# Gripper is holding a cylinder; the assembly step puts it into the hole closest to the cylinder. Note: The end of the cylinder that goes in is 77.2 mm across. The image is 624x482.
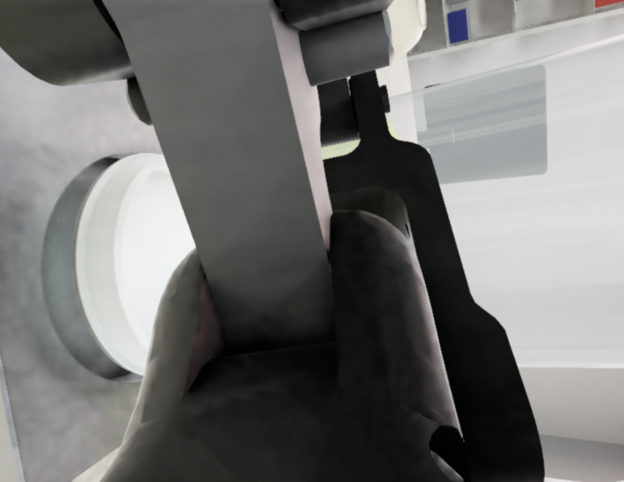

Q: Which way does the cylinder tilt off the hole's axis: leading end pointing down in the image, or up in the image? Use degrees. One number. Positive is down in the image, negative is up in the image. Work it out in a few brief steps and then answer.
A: Leading end at (163, 263)
50 mm back along its center line: (292, 251)
If it were straight, that would be at (287, 259)
The difference has a component of 7.9 px up in the image
At about 3.22 px/mm, that's 7.9 / 3.22 = 2.5 mm
Its tail end leans asin(2.5 / 50) = 3° that way, so its leading end points down in the image
Answer: +3

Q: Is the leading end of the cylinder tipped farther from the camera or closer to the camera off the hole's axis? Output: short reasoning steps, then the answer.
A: If it were straight, the cylinder would be seen about 47° from end-on
It's seen about 51° from end-on
Its tail end leans 51 - 47 = 4° farther from the camera, so its leading end points closer to the camera
Answer: closer

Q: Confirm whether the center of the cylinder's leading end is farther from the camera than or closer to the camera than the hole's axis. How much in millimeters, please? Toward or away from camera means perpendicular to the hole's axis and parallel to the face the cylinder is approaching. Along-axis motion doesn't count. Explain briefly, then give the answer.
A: Leading end at (163, 263), hole at (148, 265)
Gap along the axis ≈ 6.4 mm
Pushed straight in, it lands at (149, 263)
Its miss has a component of 1.2 px farther from the camera
Scale that way ≈ 2.07 px/mm
Offset = 1.2 / 2.07 = 0.6 mm
Answer: 0.6 mm farther

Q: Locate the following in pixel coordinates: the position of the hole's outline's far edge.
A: (216, 263)

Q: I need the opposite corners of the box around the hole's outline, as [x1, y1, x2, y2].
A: [40, 152, 216, 382]

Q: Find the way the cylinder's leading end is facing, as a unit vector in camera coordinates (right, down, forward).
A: [-0.93, 0.10, 0.36]

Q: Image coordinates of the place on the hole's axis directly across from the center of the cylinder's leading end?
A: (162, 265)
